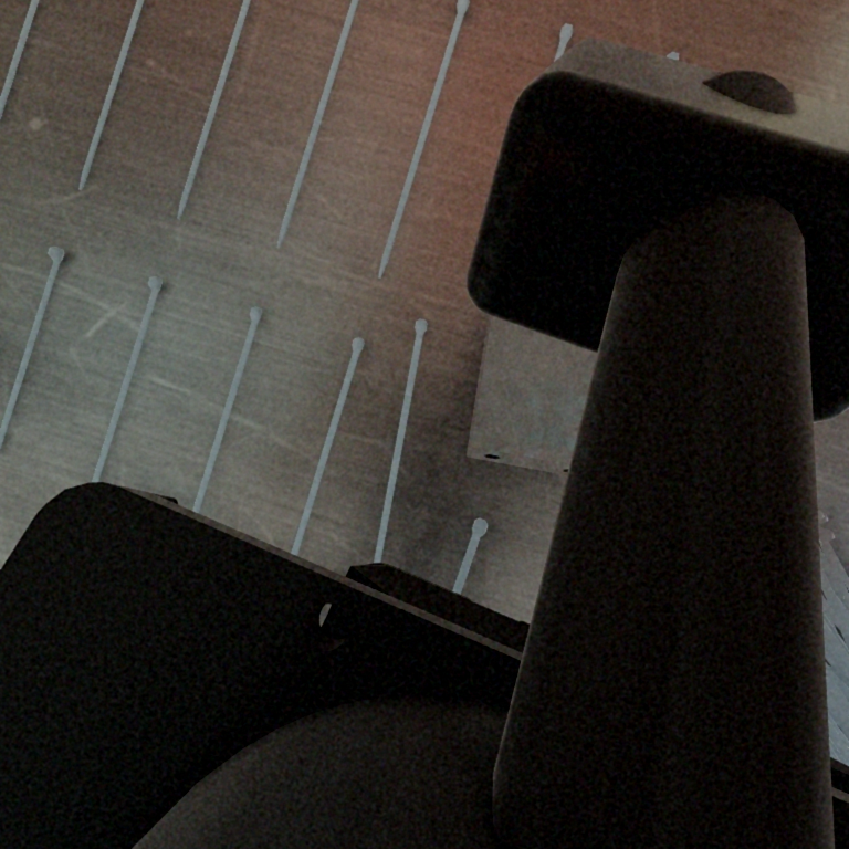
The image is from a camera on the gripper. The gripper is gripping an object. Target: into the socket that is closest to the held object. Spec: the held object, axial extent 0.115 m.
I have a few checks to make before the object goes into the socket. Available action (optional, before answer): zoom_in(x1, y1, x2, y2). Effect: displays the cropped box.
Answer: zoom_in(390, 390, 620, 620)
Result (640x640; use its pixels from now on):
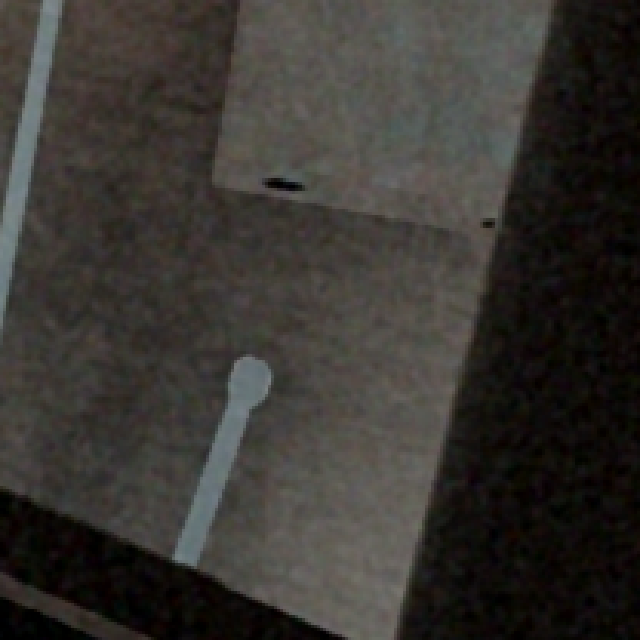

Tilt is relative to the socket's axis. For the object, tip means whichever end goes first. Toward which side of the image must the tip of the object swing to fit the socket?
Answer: Left

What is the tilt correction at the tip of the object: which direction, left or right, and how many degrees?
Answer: Left, 11°

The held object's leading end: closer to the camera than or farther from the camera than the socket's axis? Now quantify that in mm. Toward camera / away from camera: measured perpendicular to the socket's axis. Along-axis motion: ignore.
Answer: 6 mm farther

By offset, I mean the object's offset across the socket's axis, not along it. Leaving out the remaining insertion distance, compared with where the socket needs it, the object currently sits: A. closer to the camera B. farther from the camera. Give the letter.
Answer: B

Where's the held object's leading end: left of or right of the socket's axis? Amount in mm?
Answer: 0 mm

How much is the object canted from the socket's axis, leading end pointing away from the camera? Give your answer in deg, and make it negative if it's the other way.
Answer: +4
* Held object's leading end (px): [257, 359]
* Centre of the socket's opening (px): [283, 185]
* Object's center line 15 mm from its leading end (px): [214, 482]
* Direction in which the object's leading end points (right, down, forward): [0.37, -0.87, 0.32]
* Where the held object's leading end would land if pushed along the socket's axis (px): [280, 196]
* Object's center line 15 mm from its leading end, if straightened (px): [238, 490]
